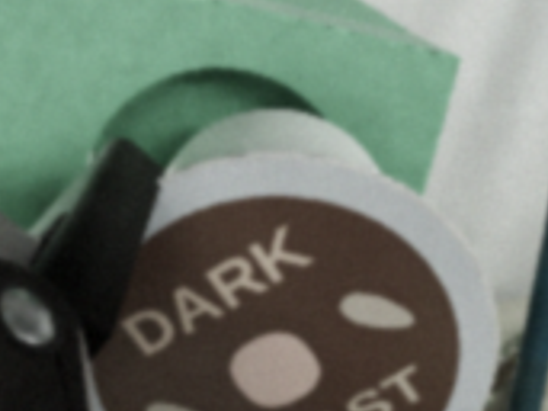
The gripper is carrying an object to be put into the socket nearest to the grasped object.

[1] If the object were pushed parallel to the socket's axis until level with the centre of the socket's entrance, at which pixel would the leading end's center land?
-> [271, 215]
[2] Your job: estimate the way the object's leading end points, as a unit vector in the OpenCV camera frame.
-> [0.05, -0.28, 0.96]
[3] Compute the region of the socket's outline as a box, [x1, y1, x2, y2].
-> [83, 68, 350, 321]
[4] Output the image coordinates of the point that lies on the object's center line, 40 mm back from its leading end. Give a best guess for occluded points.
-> [273, 350]
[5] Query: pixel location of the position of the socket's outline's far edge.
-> [244, 320]
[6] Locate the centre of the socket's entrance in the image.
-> [217, 200]
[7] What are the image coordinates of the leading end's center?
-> [272, 220]
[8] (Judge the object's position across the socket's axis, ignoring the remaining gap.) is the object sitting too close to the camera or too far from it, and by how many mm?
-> too far from the camera, 4.5 mm
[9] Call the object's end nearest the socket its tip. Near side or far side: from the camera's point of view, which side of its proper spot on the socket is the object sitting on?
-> Far side
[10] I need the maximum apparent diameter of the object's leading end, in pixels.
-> 234 px
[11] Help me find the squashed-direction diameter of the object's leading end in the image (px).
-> 213 px
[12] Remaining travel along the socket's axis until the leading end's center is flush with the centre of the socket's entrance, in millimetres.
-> 2.3 mm
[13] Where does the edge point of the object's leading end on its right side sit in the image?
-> [388, 198]
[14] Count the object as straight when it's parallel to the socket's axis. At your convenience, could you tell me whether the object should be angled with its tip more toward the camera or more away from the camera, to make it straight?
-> Away
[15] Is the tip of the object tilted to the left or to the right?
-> The tip is tilted to the right.
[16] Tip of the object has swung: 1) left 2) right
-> 2
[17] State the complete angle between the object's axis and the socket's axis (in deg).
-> 7 deg
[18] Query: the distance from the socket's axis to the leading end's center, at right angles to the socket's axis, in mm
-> 9.1 mm
